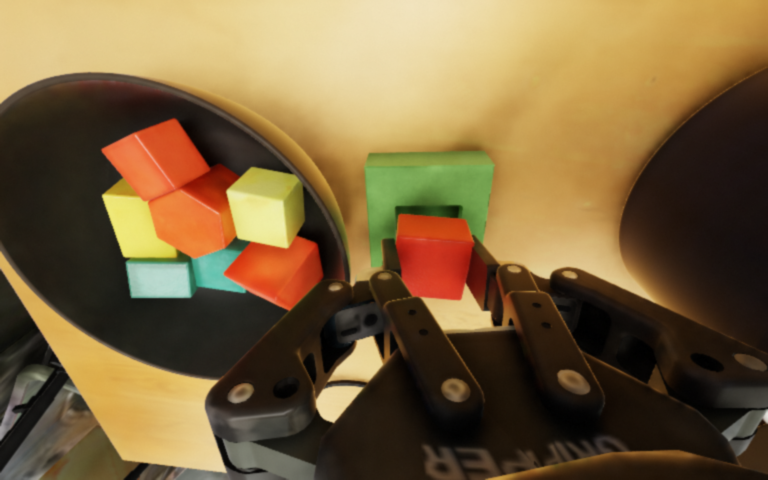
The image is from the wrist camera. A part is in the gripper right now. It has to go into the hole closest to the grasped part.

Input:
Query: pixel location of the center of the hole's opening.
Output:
(427, 234)

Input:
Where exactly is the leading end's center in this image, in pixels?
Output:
(428, 244)

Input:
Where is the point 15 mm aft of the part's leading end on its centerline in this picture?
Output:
(429, 259)

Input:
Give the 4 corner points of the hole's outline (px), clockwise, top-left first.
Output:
(394, 205), (463, 205), (457, 260), (395, 259)

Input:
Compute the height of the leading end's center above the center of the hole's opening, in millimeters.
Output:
8.6

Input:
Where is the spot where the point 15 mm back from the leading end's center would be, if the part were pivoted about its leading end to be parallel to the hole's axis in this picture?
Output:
(429, 259)

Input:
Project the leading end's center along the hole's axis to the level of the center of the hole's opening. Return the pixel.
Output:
(427, 236)

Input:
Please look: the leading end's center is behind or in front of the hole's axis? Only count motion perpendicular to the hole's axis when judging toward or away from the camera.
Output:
behind

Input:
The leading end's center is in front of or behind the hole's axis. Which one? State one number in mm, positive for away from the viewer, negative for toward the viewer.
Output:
+1.5

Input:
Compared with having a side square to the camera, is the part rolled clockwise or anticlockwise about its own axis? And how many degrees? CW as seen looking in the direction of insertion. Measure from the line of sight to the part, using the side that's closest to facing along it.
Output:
12 deg clockwise

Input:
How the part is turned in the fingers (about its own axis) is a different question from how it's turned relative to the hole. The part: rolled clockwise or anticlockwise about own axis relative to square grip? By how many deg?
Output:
5 deg clockwise

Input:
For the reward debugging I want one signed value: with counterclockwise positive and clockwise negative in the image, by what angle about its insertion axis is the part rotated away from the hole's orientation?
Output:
-5°

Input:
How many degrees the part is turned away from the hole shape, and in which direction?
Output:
5° clockwise

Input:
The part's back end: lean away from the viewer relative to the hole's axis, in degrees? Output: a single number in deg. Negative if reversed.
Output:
-2
